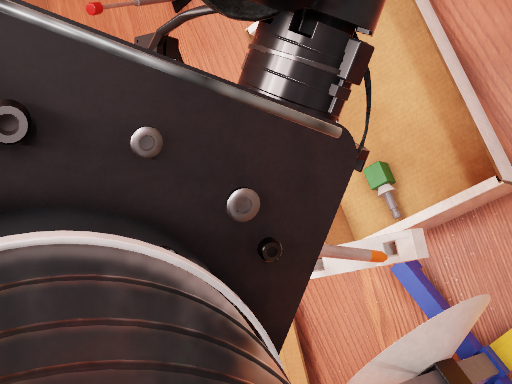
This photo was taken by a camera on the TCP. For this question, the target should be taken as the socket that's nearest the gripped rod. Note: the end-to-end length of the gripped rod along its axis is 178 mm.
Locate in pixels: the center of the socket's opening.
(389, 249)
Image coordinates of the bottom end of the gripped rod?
(385, 257)
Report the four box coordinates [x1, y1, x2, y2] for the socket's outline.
[382, 240, 397, 257]
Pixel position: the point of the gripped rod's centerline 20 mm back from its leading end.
(359, 254)
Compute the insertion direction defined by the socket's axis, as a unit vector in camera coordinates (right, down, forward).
[0.61, 0.06, 0.79]
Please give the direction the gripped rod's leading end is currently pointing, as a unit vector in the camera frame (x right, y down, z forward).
[0.71, 0.14, 0.69]
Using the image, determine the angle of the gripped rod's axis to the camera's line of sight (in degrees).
33.9°
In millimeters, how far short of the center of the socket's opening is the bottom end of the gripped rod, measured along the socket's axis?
4 mm
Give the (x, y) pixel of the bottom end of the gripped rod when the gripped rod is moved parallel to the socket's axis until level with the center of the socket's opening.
(389, 257)
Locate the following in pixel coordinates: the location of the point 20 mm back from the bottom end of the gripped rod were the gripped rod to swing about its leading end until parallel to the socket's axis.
(365, 258)
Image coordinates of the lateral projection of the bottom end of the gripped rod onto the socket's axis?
(385, 249)
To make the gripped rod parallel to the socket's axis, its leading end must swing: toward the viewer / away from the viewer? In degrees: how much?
Away, 8.1°
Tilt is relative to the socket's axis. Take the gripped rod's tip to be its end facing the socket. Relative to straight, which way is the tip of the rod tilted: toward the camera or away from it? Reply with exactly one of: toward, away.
toward
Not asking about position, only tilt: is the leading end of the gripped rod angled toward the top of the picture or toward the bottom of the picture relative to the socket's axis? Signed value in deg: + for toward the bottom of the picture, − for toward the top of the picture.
5.7
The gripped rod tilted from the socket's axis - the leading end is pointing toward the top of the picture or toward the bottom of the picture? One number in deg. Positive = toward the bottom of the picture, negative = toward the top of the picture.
5.7
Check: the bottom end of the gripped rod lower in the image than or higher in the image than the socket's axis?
Lower
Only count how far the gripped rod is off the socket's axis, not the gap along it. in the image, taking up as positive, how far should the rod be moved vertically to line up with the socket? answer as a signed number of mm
+4 mm
